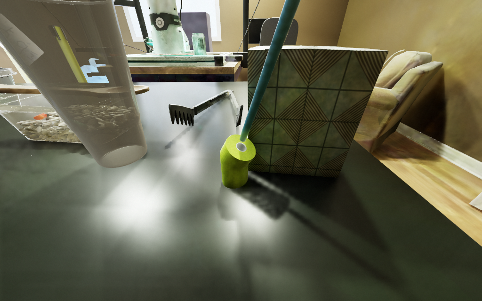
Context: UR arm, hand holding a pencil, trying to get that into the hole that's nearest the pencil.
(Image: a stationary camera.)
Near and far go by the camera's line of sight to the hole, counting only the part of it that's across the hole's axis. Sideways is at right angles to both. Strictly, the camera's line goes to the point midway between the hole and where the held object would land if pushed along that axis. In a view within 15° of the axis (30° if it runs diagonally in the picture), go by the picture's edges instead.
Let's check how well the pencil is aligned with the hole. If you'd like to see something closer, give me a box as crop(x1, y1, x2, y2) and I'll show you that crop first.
crop(200, 80, 300, 180)
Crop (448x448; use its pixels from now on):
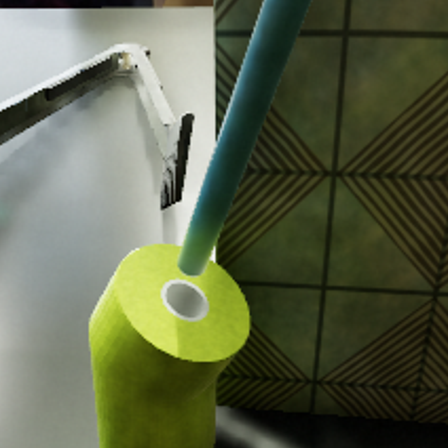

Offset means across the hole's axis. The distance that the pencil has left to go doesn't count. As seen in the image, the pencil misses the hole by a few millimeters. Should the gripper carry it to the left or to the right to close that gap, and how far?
To the right, 3.2 mm

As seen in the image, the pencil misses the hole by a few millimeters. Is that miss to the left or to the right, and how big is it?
To the left, 3.2 mm

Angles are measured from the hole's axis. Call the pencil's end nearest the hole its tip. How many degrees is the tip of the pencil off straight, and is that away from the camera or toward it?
8.8°, away from the camera

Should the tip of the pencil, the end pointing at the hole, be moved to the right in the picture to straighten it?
No

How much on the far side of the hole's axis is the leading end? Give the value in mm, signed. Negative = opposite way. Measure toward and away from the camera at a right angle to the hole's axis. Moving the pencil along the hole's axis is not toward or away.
+4.4

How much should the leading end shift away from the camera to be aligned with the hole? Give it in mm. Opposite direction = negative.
-4.4
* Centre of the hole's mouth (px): [185, 299]
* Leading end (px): [190, 266]
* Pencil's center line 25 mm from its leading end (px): [218, 189]
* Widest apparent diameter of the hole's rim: 43 px
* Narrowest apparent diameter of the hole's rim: 30 px
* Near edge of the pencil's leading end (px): [184, 276]
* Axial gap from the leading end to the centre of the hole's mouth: 5.2 mm
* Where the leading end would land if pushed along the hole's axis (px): [181, 280]
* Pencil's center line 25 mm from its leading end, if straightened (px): [242, 189]
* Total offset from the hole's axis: 5.4 mm
